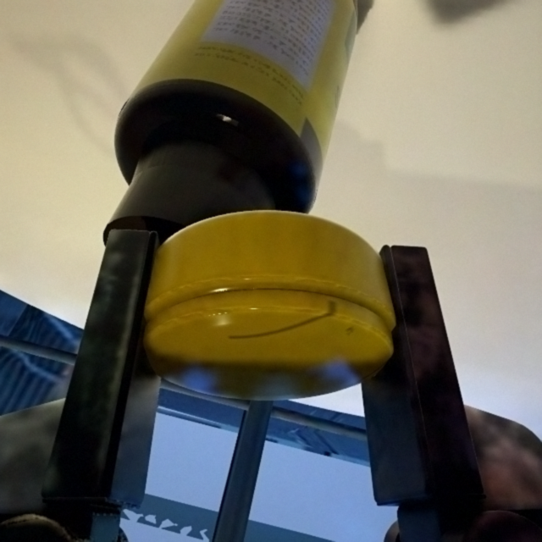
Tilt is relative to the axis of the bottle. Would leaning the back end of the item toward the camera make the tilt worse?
Yes

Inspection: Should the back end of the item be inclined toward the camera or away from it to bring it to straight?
The back end should be inclined 4° away from the camera.

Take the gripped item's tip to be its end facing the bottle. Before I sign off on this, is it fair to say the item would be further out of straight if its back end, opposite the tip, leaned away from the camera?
No

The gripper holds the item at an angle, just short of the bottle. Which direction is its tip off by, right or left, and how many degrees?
Left, 13 degrees

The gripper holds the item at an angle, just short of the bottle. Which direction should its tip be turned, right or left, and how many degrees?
Right, 13 degrees

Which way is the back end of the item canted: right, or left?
It's canted right.

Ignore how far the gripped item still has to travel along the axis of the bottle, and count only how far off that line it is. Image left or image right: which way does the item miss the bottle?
Image right

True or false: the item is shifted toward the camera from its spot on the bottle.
True

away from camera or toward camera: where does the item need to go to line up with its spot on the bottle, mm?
away from camera, 15.9 mm
